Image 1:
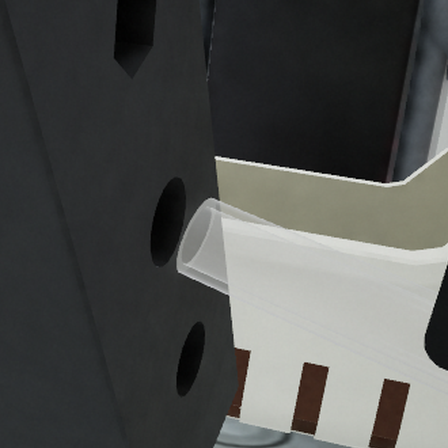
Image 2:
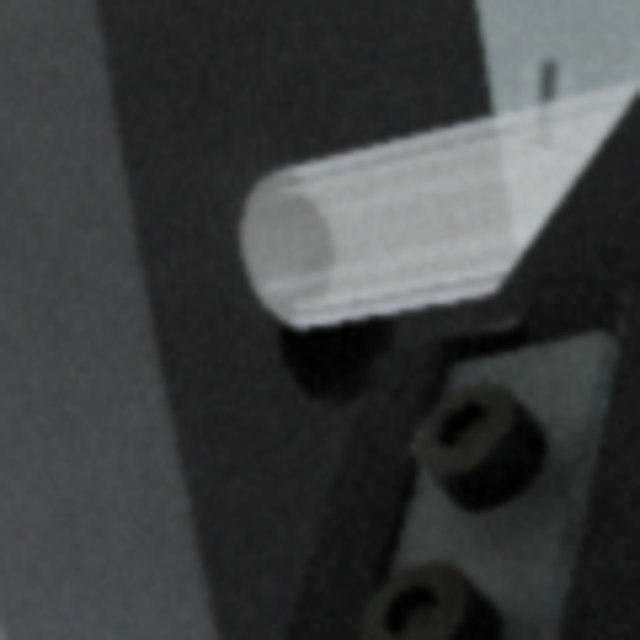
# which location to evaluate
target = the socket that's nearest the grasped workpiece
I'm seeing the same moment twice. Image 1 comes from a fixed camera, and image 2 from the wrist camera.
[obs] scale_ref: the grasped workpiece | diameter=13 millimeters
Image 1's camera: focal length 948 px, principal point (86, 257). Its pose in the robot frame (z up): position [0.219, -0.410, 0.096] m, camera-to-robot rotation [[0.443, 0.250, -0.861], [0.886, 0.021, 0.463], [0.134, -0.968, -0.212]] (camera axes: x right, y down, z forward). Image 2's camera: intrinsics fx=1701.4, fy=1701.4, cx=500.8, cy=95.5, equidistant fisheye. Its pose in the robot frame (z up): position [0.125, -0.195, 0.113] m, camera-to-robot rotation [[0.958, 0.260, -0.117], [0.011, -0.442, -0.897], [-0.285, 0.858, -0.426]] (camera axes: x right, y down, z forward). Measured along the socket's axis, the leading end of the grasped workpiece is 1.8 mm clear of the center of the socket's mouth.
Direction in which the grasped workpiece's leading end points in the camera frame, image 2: [-0.82, 0.22, 0.53]
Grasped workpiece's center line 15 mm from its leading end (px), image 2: (441, 217)
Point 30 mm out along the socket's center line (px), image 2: (624, 334)
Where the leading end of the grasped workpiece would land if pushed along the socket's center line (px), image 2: (280, 248)
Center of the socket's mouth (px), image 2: (339, 325)
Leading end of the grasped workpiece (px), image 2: (295, 248)
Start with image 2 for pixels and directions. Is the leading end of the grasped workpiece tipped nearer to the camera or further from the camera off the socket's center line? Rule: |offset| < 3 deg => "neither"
Nearer
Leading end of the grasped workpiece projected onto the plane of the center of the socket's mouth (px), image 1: (186, 233)
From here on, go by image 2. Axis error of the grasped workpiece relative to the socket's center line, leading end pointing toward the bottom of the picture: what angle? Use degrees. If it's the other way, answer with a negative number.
9
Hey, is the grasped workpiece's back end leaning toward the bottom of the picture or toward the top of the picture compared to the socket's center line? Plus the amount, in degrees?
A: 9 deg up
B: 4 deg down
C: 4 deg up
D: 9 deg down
A
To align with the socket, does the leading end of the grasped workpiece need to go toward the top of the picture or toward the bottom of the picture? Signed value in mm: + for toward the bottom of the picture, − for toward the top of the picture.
6.3
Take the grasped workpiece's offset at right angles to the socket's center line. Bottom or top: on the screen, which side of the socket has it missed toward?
top
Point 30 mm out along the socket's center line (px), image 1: (370, 265)
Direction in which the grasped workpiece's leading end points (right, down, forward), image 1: [-0.84, -0.40, 0.37]
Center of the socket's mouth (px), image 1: (168, 222)
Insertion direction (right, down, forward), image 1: [-0.89, -0.21, 0.40]
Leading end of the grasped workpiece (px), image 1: (196, 235)
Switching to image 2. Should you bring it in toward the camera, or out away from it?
Out away from it
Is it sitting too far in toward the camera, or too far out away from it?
Too far in toward the camera
